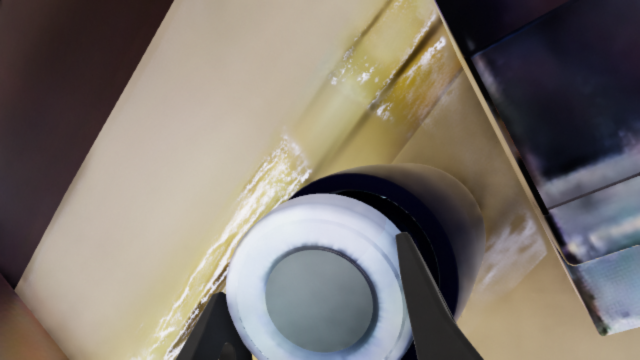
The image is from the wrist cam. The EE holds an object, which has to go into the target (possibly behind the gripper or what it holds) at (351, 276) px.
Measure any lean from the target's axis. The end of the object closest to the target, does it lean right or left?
It leans left.

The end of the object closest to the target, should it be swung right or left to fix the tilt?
It should be swung right.

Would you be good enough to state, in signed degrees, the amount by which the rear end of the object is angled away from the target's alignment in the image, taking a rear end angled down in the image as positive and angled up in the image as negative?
+9°

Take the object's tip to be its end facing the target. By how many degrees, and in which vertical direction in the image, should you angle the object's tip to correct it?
9° down

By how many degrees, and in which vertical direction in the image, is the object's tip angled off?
9° up

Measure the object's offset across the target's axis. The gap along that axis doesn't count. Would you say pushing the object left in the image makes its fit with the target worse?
Yes

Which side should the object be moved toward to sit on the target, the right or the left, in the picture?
right

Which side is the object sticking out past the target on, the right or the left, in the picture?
left

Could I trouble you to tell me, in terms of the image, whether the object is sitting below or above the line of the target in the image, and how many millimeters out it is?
Above, 1.3 mm
